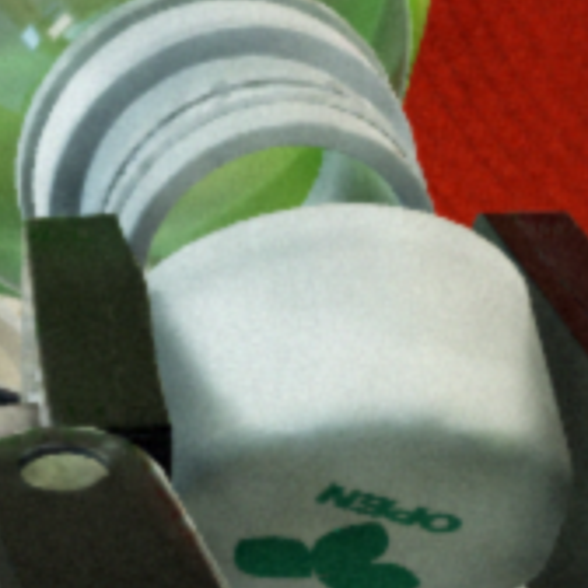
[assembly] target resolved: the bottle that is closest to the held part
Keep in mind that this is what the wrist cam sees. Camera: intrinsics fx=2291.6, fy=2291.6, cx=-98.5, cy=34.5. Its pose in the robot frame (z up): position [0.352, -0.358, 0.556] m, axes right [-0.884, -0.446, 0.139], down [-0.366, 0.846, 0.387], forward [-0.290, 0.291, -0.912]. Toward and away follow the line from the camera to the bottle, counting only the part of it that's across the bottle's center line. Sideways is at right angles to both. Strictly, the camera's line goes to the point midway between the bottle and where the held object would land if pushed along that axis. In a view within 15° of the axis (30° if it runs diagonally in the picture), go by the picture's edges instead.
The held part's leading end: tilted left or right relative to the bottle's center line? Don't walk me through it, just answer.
right
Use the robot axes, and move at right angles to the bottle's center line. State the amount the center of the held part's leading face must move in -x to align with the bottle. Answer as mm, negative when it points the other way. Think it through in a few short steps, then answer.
Move right ≈ -0.1 mm, along [-0.54, -0.84, 0.00]
Move away from the camera ≈ 2.1 mm, along [-0.84, 0.54, 0.00]
x: -0.1 × -0.54 + 2.1 × -0.84 = -1.7 mm
Final answer: 1.7
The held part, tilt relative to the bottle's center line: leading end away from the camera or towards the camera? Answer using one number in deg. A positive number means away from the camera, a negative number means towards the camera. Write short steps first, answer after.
Leading end at [315, 329]
10 mm back along its center line: [337, 449]
If it were straight, that would be at [360, 404]
The difference has a component of 35.2 px away from the camera
At about 12.14 px/mm, that's 35.2 / 12.14 = 2.9 mm
Its tail end leans asin(2.9 / 10) = 17° that way, so its leading end points towards the camera
Final answer: -17
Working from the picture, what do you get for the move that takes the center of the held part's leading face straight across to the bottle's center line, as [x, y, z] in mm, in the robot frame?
[-1.7, 1.2, 0.0]
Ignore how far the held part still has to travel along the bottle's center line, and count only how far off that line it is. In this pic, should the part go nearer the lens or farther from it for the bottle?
Farther
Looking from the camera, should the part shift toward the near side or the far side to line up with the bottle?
Far side
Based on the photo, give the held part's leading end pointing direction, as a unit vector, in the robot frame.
[0.09, -0.40, -0.91]
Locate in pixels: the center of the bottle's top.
[279, 272]
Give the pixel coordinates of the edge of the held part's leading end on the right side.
[522, 268]
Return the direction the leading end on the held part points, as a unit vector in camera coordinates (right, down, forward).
[-0.02, -0.72, 0.69]
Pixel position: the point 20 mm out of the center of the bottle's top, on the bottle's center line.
[365, 415]
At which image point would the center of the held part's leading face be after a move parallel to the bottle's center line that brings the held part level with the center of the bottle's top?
[268, 252]
